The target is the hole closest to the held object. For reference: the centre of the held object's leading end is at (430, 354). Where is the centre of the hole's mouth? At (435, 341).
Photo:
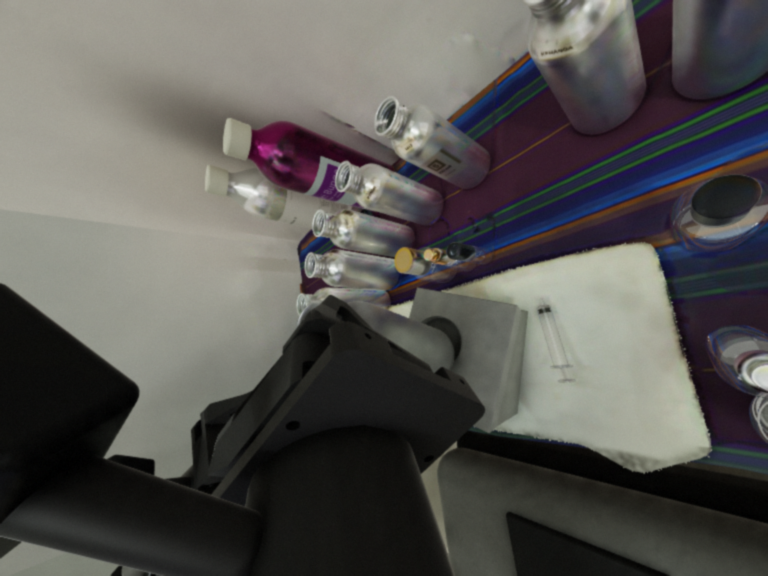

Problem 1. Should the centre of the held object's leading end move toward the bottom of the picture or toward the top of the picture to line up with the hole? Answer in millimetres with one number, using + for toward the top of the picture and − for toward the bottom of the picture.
13.6
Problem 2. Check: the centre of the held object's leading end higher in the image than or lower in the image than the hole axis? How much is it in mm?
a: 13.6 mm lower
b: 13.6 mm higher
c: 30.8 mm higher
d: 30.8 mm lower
a
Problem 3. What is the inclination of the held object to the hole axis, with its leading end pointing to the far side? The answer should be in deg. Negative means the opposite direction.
-7
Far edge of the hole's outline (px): (412, 337)
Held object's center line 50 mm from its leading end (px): (403, 348)
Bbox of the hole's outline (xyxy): [412, 316, 461, 368]
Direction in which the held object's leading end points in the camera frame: [0.62, 0.29, 0.73]
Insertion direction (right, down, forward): [0.53, 0.25, 0.81]
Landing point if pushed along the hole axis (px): (432, 354)
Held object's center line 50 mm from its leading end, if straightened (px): (408, 351)
